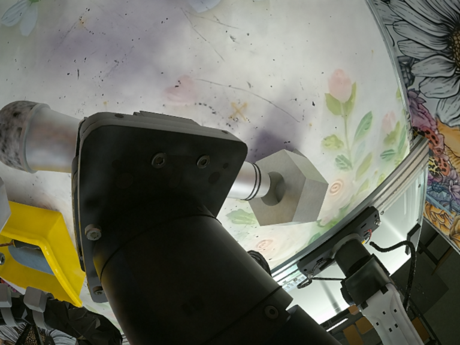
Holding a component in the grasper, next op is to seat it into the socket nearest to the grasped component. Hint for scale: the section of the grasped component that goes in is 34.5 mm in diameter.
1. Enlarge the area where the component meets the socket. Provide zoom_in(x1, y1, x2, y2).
zoom_in(220, 130, 320, 230)
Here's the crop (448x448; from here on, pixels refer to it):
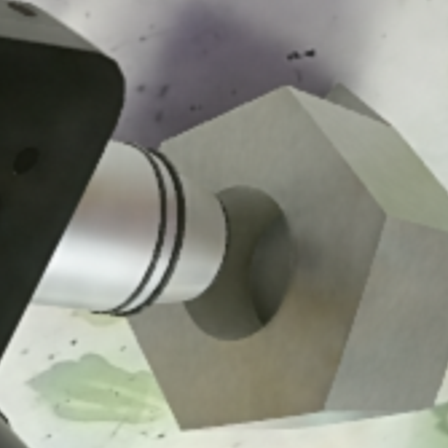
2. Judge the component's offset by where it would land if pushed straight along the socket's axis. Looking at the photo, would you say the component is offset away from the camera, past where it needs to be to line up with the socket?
No
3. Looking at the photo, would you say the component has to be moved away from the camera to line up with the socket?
Yes
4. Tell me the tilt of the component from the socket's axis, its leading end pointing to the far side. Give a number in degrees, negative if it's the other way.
-6
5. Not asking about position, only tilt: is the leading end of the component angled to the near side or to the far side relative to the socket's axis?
Near side
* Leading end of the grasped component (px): (193, 244)
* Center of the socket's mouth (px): (232, 262)
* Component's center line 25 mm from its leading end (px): (95, 224)
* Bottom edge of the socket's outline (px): (219, 339)
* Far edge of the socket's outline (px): (180, 253)
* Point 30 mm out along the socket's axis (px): (133, 246)
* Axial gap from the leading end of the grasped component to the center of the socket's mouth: 16 mm
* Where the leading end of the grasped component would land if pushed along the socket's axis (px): (241, 252)
